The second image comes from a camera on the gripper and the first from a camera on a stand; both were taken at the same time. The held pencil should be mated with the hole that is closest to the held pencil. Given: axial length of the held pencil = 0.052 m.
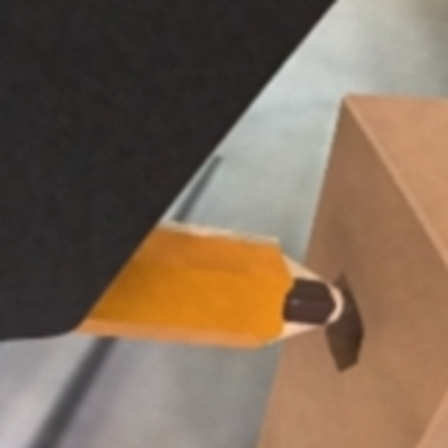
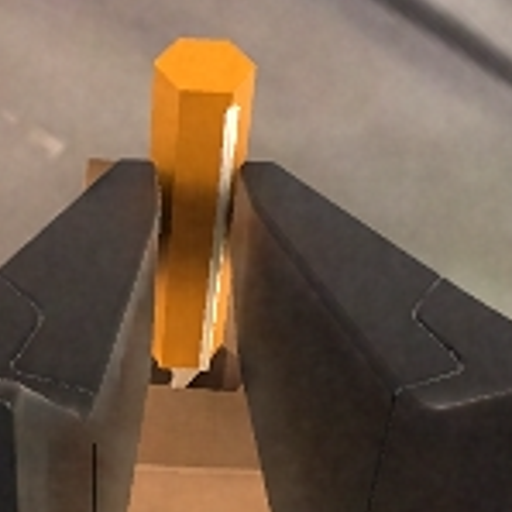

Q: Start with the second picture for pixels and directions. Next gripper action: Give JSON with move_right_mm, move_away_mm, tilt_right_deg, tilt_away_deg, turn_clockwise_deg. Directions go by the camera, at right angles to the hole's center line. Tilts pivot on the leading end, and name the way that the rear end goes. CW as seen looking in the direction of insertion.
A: {"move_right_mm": 3.9, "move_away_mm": 8.2, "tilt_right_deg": 1, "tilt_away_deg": 16, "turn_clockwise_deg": 0}
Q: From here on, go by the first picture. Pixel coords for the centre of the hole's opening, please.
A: [342, 324]
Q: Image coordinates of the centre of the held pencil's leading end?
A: [354, 307]
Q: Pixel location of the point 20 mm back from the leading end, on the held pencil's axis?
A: [164, 284]
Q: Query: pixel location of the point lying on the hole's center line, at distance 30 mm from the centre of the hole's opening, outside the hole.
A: [69, 342]
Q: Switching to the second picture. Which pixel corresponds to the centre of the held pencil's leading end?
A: [177, 389]
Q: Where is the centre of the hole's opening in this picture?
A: [209, 369]
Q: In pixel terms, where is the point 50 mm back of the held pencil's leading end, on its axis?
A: [203, 81]
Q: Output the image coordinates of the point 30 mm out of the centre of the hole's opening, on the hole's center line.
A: [234, 176]
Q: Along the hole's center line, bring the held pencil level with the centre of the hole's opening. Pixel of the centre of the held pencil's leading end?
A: [175, 401]
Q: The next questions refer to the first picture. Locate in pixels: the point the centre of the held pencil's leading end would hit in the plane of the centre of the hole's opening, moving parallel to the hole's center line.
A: [373, 306]
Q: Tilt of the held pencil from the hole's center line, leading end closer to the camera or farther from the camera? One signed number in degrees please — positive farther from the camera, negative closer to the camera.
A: 13
